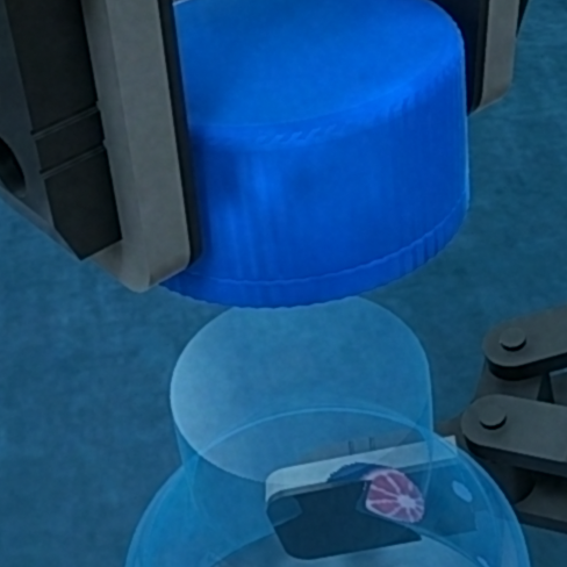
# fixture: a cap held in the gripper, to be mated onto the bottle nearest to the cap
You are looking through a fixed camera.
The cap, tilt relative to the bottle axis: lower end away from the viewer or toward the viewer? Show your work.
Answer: If it were straight, the cap would be seen about 49° from end-on
It's seen about 60° from end-on
Its back end leans 60 - 49 = 11° away from the viewer, so its lower end points toward the viewer
Answer: toward

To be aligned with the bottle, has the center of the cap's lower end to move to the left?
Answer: yes

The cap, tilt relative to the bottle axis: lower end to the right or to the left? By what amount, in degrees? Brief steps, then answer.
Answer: Lower end at [293, 208]
20 mm back along its center line: [273, 46]
If it were straight, that would be at [277, 62]
The difference has a component of 2.8 px to the left
At about 9.46 px/mm, that's 2.8 / 9.46 = 0.3 mm
Its back end leans asin(0.3 / 20) = 1° that way, so its lower end points to the right
Answer: right, 1°

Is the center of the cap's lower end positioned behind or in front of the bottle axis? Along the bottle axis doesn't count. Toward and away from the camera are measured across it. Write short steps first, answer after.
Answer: Lower end at [293, 208], bottle at [299, 379]
Gap along the axis ≈ 24.4 mm
Pushed straight on, it lands at [308, 350]
Its miss has a component of 27.6 px away from the viewer
Scale that way ≈ 5.67 px/mm
Offset = 27.6 / 5.67 = 4.9 mm
Answer: behind
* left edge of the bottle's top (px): [168, 394]
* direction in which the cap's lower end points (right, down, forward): [0.11, 0.77, 0.63]
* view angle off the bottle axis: 42°
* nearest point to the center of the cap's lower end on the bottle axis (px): [282, 237]
